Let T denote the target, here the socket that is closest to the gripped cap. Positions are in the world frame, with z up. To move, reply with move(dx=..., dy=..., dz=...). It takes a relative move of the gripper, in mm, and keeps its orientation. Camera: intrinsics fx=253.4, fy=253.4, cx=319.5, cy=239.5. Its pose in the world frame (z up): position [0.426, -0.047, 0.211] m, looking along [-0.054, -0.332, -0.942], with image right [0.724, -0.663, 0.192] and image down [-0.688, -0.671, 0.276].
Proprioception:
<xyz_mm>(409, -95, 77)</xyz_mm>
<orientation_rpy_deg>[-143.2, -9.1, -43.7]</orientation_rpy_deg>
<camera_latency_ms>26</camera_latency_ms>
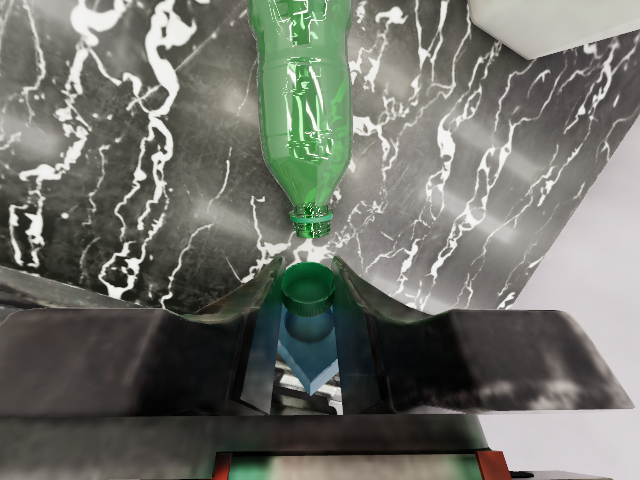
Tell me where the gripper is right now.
(409, -95, 77)

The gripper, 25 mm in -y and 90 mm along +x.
move(dx=90, dy=-25, dz=0)

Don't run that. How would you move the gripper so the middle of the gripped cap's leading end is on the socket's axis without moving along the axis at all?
move(dx=4, dy=1, dz=-9)
